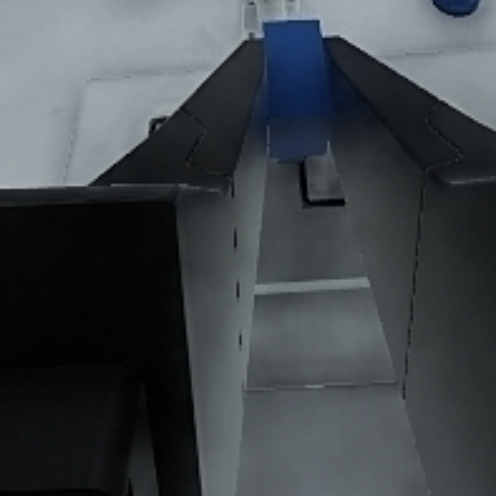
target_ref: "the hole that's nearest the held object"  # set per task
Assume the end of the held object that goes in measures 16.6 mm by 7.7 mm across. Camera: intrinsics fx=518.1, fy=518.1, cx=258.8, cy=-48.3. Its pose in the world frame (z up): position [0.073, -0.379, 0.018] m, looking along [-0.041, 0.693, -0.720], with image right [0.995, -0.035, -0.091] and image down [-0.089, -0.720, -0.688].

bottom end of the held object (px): [291, 126]
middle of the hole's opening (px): [327, 153]
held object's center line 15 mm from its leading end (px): [293, 94]
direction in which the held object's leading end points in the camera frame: [0.01, 0.68, 0.73]
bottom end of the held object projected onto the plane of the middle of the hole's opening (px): [292, 136]
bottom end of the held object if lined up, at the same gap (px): [327, 143]
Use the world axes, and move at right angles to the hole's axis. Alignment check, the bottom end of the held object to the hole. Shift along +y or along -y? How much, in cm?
0.46 cm -y
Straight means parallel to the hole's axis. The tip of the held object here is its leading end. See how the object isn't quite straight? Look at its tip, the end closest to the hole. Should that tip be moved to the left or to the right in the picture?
Right
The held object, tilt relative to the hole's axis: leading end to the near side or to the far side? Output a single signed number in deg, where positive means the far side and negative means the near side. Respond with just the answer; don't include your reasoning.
1
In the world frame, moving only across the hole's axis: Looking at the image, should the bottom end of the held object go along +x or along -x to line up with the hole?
+x
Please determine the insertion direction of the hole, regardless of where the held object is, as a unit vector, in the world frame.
[0.00, 0.00, -1.00]
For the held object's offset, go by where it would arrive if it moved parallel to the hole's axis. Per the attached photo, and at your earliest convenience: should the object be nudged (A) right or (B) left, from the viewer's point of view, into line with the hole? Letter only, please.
A
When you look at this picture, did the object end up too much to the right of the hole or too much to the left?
left
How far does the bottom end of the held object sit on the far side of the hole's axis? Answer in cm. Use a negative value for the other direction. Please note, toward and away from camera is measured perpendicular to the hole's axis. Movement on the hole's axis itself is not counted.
0.42
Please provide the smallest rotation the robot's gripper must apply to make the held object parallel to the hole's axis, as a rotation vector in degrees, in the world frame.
[-1, -4, 0]
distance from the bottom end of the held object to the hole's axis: 0.90 cm
